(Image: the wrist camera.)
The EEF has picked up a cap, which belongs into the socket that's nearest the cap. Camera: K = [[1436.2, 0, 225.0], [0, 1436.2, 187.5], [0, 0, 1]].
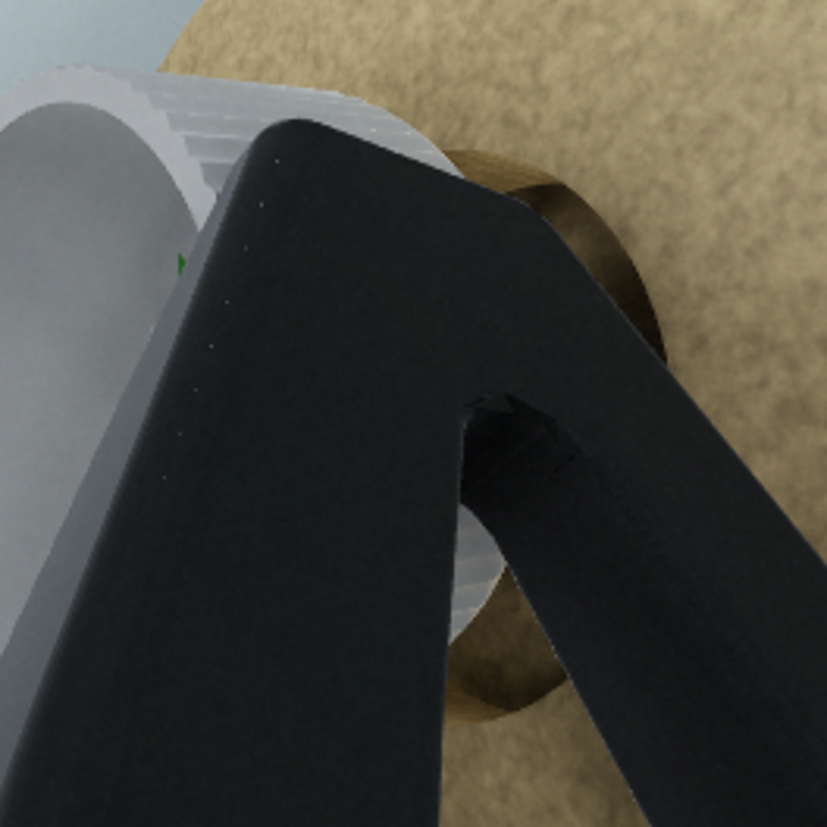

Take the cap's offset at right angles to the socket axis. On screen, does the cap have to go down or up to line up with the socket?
Down
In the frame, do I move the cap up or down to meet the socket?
down
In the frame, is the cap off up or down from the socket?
up
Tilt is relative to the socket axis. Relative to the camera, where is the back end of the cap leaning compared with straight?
Away from the camera
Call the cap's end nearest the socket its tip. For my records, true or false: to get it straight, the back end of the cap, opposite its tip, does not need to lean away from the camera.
True
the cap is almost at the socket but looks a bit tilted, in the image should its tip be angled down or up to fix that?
its tip should be angled down.
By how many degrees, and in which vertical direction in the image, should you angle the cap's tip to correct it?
9.3° down
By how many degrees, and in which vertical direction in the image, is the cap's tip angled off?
9.3° up
